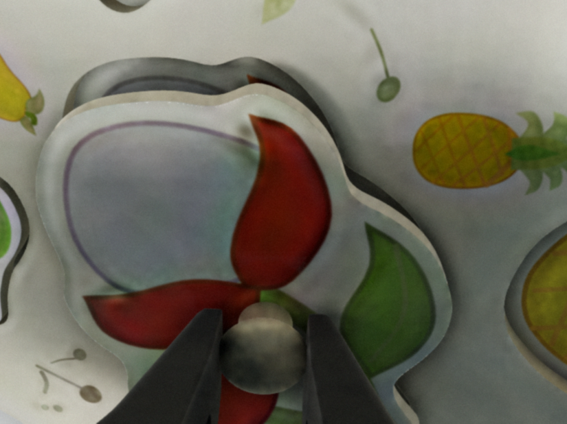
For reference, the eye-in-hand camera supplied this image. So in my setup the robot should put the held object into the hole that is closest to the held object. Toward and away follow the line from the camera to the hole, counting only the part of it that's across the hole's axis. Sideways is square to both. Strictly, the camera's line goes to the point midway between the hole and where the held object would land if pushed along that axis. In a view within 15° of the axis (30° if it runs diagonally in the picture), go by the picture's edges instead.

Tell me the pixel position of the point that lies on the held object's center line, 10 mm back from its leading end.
(256, 332)

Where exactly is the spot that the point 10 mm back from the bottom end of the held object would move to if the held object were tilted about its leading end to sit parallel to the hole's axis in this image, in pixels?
(243, 330)

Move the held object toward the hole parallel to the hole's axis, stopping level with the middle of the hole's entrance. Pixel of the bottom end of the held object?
(271, 260)

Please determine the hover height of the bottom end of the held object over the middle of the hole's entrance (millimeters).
8

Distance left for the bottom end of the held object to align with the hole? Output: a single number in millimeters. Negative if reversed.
3

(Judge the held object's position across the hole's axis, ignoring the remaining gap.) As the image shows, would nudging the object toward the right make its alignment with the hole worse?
Yes

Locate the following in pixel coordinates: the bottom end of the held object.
(259, 289)

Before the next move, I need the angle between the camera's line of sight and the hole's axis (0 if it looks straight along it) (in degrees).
37

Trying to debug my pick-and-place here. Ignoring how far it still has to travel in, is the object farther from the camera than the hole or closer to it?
Closer

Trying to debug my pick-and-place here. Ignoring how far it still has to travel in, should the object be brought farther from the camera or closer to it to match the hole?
Farther

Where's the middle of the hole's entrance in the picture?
(252, 259)

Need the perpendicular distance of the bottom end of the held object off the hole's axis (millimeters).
3
